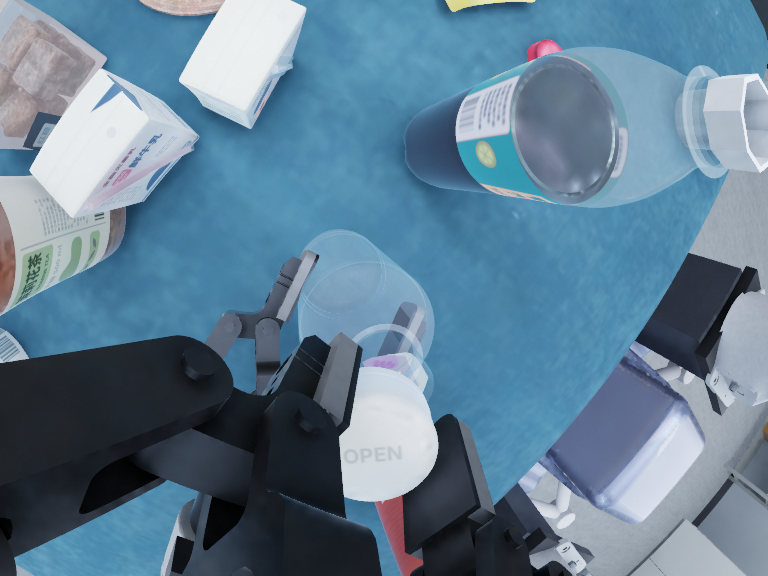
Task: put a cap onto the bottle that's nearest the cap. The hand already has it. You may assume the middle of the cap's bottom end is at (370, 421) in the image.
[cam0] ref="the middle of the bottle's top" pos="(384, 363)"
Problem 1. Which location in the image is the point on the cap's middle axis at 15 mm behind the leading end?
(372, 450)

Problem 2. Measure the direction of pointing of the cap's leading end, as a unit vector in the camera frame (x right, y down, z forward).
[-0.07, -0.17, 0.98]

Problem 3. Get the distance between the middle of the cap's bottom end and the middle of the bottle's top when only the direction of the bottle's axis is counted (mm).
35 mm

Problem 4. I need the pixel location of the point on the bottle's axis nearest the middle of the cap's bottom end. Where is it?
(411, 418)

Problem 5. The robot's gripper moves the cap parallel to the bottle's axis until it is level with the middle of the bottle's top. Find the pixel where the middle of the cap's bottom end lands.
(351, 364)

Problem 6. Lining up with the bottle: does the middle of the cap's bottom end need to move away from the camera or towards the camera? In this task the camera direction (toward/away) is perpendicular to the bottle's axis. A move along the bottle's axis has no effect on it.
away

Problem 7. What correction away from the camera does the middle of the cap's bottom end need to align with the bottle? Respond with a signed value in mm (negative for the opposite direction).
+5

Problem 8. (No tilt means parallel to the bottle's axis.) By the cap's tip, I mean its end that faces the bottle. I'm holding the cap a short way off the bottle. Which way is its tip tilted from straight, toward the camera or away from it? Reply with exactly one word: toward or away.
away

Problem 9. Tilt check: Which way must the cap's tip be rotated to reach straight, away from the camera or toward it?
The tip must be rotated 8.7° toward the camera.

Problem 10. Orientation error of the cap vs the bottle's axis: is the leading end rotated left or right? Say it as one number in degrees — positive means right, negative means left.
+6.2

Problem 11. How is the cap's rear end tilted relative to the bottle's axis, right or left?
left
